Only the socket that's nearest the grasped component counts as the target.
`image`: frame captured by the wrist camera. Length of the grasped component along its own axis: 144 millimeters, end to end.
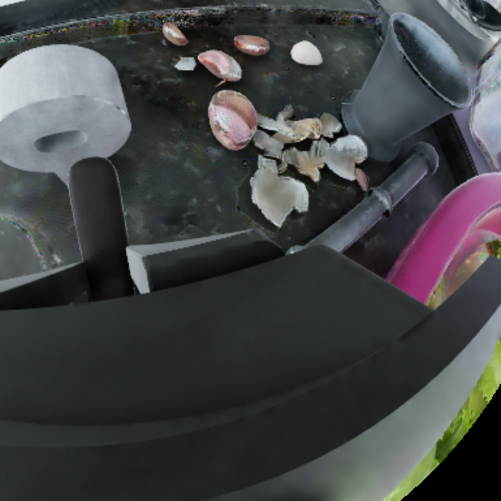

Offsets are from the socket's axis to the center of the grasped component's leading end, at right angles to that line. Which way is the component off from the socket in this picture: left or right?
right
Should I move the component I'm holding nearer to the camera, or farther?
I should move it farther.
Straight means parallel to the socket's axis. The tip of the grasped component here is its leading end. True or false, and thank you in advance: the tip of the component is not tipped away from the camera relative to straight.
True
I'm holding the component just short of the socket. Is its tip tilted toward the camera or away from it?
Toward the camera.
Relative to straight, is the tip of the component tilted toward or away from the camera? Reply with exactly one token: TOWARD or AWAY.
TOWARD
